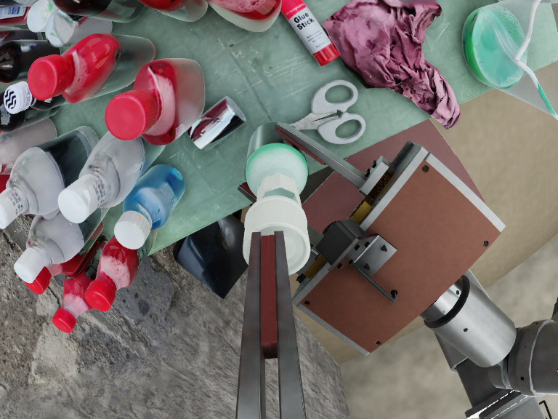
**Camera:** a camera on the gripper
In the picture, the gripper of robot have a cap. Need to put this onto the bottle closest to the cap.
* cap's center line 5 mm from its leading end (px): [275, 227]
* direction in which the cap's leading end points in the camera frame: [-0.02, -0.45, 0.89]
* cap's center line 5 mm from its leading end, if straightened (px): [276, 228]
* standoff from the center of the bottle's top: 0.0207 m

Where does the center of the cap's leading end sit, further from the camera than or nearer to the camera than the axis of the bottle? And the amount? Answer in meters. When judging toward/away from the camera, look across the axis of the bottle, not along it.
nearer, 0.0020 m

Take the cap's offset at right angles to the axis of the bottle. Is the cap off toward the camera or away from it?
toward
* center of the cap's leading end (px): [275, 222]
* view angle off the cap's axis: 29°

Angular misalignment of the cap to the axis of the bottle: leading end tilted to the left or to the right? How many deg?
right, 1°
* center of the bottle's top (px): [279, 205]

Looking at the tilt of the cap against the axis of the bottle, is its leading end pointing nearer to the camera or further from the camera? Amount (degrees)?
further, 4°
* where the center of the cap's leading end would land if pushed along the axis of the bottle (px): [274, 202]
